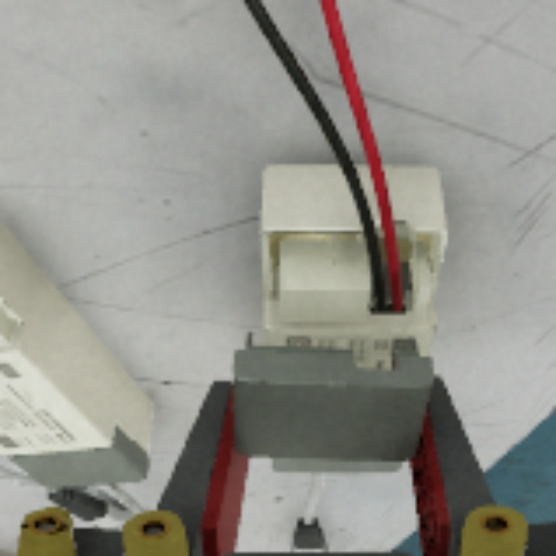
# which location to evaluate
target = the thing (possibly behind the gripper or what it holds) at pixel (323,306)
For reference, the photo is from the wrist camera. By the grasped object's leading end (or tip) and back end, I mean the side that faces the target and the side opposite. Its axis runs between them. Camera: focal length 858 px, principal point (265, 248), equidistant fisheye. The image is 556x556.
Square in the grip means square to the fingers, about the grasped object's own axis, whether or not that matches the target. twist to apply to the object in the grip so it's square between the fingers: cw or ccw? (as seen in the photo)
ccw
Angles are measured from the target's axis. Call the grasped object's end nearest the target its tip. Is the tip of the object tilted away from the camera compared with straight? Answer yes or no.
yes
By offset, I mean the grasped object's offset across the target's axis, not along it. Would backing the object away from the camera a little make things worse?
Yes
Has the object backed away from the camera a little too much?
Yes
